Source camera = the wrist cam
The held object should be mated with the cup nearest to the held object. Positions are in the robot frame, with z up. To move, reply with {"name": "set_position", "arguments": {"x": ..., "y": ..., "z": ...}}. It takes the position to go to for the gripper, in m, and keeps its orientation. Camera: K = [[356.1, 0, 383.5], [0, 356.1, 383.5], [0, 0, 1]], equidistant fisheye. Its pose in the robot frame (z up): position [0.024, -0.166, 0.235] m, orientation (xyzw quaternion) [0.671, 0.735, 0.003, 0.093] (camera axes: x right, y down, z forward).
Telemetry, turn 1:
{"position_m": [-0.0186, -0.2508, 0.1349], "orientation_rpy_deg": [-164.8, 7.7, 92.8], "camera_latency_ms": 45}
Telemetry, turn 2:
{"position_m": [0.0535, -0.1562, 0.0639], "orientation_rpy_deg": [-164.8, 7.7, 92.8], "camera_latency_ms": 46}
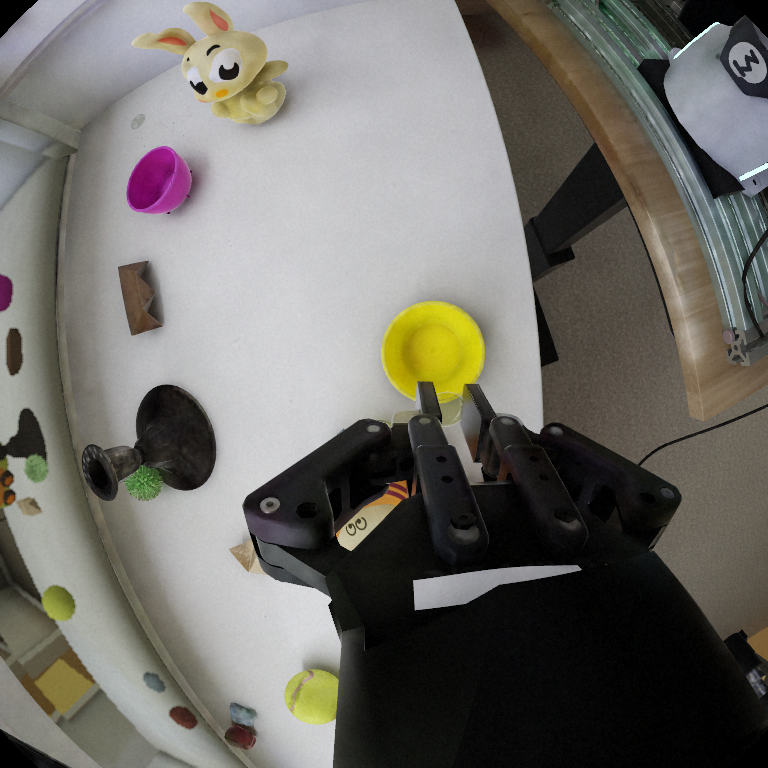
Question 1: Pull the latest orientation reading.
[-164.8, 7.7, 92.8]
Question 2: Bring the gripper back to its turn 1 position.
{"name": "set_position", "arguments": {"x": -0.0186, "y": -0.2508, "z": 0.1349}}
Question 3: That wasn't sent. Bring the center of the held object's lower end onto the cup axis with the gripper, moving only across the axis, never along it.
{"name": "set_position", "arguments": {"x": 0.0288, "y": -0.1643, "z": 0.0639}}
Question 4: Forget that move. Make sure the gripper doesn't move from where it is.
{"name": "set_position", "arguments": {"x": 0.0535, "y": -0.1562, "z": 0.0639}}
